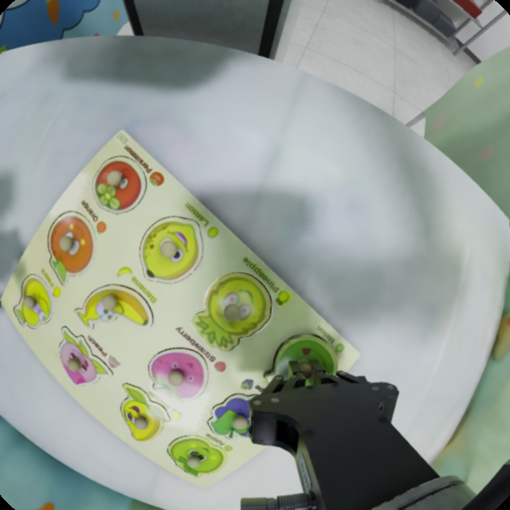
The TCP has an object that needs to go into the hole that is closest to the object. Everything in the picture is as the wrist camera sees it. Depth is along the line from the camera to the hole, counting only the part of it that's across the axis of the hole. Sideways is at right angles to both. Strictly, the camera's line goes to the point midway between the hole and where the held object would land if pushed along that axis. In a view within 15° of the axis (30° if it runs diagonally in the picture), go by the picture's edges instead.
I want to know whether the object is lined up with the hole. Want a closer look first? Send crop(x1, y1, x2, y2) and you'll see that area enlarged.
crop(220, 310, 360, 450)
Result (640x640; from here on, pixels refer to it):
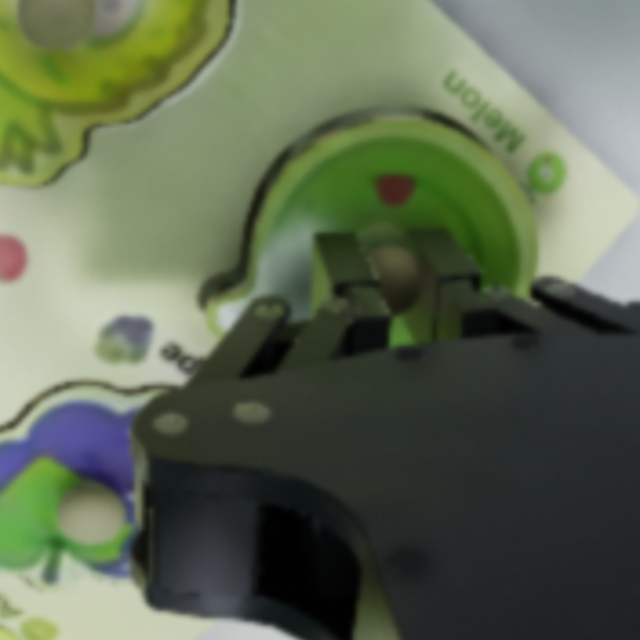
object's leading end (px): (372, 284)
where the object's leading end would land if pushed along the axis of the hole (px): (361, 270)
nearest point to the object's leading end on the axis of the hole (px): (372, 281)

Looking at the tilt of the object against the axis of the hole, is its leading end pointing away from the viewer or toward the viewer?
away
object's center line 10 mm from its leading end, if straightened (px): (389, 308)
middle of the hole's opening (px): (362, 266)

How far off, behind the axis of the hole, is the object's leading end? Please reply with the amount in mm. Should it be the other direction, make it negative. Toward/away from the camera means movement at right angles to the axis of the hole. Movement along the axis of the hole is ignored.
0.6
